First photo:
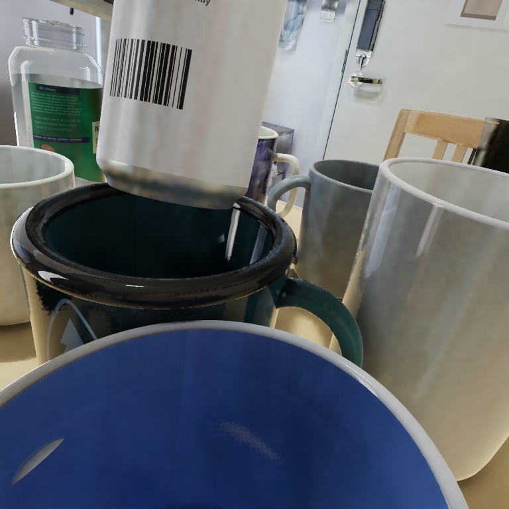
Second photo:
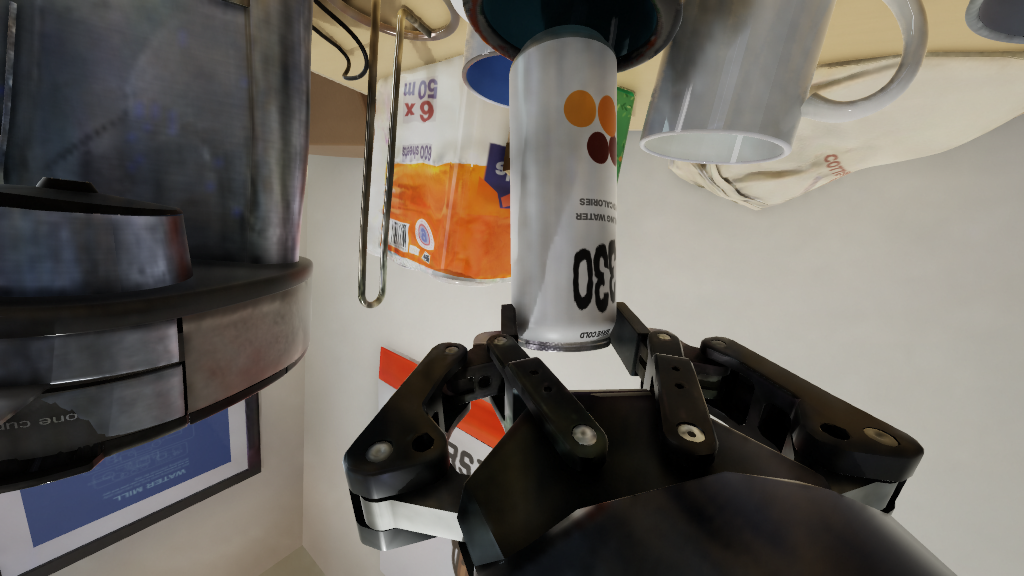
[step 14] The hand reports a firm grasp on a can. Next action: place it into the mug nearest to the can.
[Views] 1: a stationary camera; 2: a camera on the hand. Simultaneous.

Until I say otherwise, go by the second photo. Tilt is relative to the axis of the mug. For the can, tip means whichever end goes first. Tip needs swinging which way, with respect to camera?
Toward the camera.
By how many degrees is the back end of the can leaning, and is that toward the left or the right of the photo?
11°, toward the right.
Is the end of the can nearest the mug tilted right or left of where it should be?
left
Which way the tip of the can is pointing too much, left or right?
It points too much to the left.
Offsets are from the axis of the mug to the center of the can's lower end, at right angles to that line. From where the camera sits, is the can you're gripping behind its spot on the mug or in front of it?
Behind
